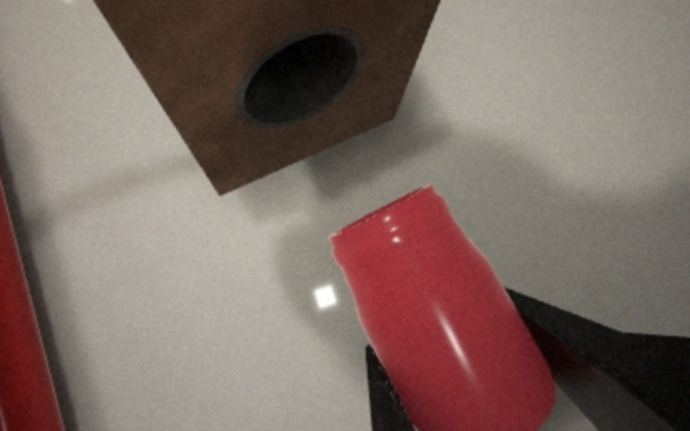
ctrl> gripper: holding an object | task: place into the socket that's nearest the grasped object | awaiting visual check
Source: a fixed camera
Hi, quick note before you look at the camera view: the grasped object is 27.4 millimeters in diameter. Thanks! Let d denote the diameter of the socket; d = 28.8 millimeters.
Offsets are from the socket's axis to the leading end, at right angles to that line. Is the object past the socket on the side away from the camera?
Yes
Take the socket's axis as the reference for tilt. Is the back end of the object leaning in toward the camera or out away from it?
away
